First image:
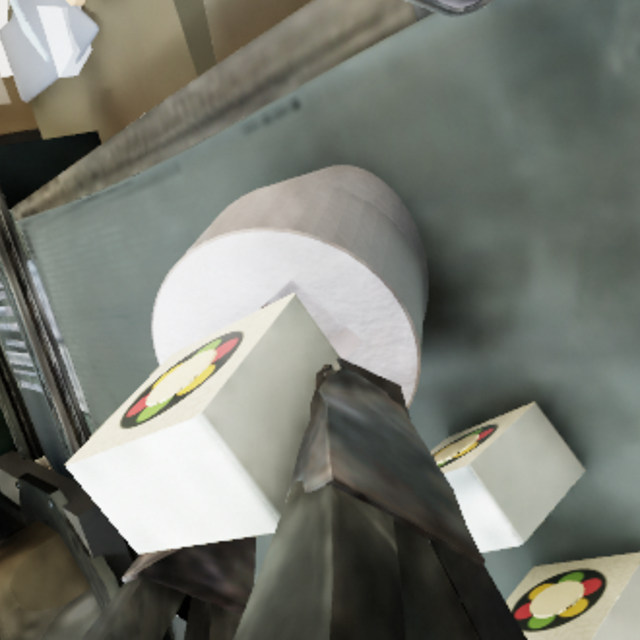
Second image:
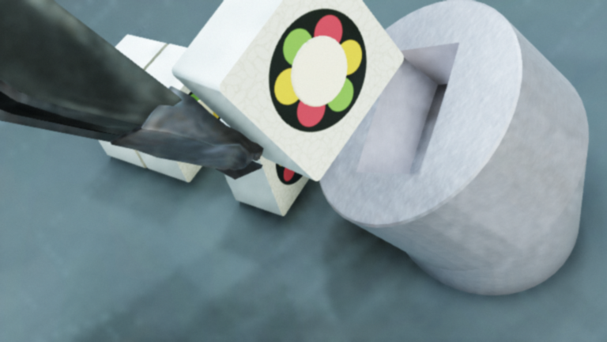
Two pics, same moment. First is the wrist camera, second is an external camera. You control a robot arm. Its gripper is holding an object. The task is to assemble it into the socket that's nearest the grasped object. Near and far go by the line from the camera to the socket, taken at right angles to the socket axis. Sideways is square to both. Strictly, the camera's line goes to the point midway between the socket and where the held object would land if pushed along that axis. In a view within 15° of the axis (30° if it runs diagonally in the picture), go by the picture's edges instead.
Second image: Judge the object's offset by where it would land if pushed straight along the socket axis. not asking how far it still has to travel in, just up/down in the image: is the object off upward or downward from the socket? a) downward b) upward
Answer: a
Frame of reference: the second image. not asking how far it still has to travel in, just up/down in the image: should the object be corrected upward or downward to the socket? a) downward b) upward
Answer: b
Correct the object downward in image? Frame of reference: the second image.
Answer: No
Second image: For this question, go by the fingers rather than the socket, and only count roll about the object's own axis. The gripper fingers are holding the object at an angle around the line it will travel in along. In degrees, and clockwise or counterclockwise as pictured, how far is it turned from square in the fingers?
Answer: 11 degrees, clockwise
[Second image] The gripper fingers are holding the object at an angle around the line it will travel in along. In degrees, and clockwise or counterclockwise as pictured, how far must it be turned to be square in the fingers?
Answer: 11 degrees, counterclockwise
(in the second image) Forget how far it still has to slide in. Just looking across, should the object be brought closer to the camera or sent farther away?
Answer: farther away
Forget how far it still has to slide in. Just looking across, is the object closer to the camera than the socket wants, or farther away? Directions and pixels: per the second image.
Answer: closer
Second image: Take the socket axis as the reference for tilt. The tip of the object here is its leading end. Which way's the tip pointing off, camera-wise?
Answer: Away from the camera.
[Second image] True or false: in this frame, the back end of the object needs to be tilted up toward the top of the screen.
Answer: False
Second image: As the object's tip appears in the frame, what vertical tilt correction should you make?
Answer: Tip tilted up
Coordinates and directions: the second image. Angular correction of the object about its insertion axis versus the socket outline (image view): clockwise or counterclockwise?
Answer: counterclockwise
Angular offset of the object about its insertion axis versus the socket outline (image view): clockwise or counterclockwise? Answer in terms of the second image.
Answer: clockwise
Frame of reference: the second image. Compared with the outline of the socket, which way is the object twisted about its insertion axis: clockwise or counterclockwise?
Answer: It's twisted clockwise.
